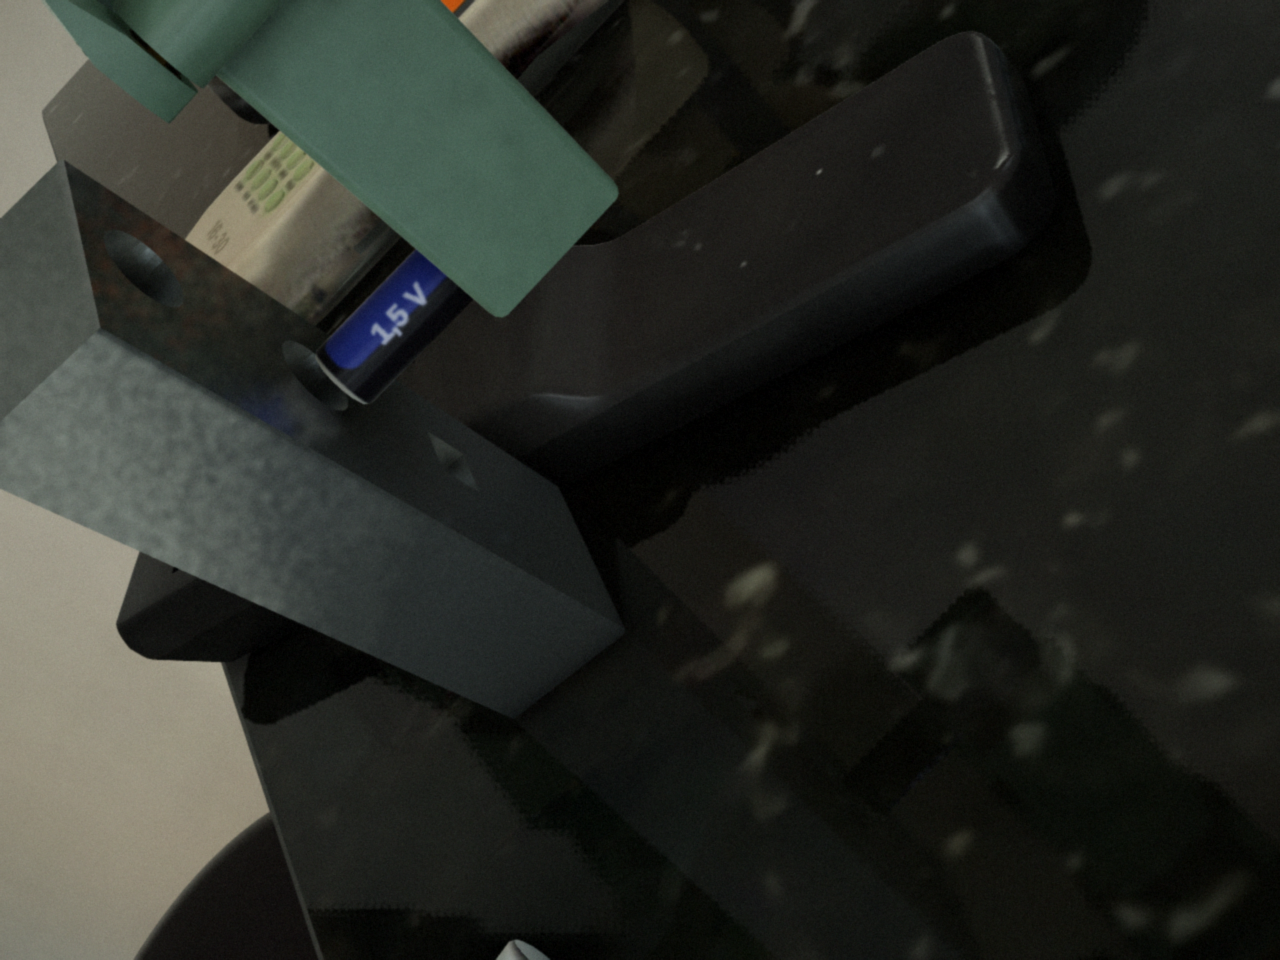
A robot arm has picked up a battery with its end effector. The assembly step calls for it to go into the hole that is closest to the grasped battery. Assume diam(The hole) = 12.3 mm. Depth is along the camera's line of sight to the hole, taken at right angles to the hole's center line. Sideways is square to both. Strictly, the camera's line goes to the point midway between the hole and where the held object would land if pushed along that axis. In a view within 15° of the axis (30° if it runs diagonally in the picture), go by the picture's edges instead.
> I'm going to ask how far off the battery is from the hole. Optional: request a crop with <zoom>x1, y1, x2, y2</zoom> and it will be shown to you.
<zoom>250, 230, 490, 470</zoom>
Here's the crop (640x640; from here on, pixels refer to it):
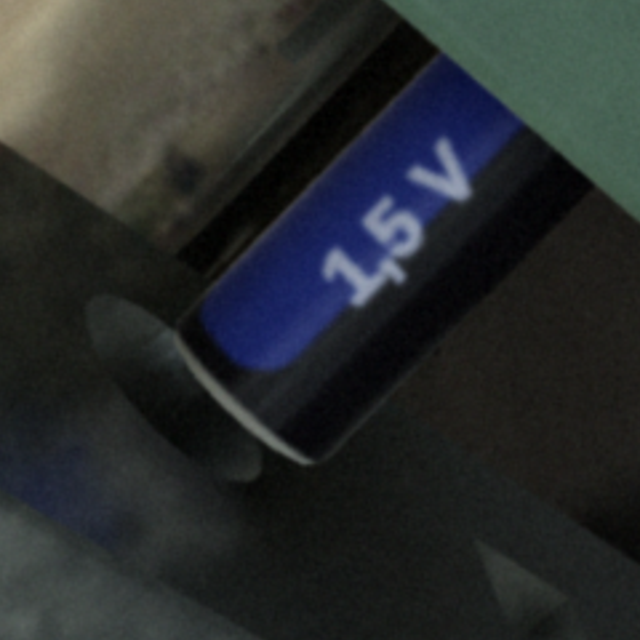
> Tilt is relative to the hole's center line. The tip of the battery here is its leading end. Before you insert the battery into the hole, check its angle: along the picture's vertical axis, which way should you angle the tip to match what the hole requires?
Up
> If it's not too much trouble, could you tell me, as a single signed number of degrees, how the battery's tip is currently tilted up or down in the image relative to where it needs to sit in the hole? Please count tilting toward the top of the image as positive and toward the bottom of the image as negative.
-4°
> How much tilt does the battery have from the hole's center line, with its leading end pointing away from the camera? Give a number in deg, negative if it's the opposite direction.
-11
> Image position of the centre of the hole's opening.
(175, 388)
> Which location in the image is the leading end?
(238, 404)
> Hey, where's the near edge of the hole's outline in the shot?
(142, 415)
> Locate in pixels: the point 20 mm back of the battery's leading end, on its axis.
(510, 126)
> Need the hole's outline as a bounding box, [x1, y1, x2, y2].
[85, 295, 261, 481]
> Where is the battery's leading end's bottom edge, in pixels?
(312, 474)
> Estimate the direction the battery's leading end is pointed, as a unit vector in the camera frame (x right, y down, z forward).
[-0.71, 0.70, 0.06]
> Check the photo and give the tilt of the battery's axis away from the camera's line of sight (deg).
81°
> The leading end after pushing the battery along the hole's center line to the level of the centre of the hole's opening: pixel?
(201, 436)
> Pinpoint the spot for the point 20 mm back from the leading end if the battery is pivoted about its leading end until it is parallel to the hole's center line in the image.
(522, 156)
